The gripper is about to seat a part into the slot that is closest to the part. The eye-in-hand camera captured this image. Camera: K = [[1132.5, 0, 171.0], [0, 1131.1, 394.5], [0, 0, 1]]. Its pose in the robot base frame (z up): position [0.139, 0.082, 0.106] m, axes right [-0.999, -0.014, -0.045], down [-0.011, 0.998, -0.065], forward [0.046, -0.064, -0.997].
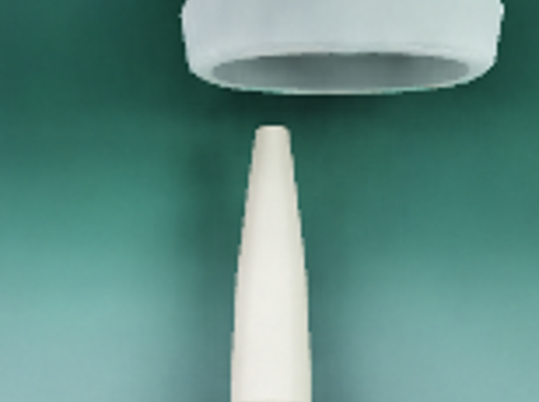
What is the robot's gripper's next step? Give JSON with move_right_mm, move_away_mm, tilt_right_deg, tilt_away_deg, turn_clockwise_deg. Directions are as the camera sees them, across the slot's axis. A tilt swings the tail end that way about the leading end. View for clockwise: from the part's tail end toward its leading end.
{"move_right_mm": 5.8, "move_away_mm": -2.5, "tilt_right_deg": 0, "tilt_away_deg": 5, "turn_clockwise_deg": 0}

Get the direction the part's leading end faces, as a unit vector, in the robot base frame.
[0.00, -1.00, -0.08]

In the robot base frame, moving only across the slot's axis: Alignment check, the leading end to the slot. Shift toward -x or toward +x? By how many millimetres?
-x, 6 mm

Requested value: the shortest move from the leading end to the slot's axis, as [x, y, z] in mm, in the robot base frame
[-5.6, 0.0, 2.9]

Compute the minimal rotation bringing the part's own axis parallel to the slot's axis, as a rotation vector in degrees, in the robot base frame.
[-5, 0, 0]

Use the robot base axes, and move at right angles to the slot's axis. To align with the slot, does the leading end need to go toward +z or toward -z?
+z

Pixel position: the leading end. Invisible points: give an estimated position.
(272, 131)

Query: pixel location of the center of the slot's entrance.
(340, 70)

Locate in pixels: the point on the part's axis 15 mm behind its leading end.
(271, 296)

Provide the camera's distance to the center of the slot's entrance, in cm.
10.2 cm

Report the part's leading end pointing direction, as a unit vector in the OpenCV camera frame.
[0.02, -0.99, 0.15]

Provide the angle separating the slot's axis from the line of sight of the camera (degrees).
70.4 deg

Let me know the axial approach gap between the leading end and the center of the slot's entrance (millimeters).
4 mm
